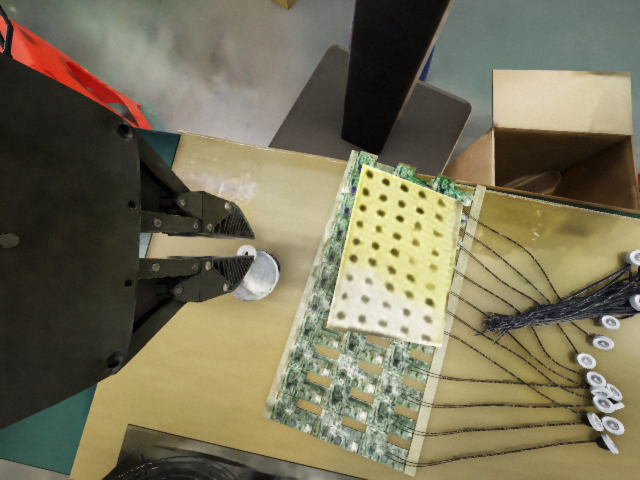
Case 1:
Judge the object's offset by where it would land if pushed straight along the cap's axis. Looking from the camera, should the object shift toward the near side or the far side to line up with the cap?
Near side
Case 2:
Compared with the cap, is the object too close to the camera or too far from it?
Too far
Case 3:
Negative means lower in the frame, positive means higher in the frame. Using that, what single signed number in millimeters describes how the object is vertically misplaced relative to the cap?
+17.0 mm
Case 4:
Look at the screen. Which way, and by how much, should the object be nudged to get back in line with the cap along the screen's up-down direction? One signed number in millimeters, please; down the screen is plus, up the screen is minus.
+17.0 mm
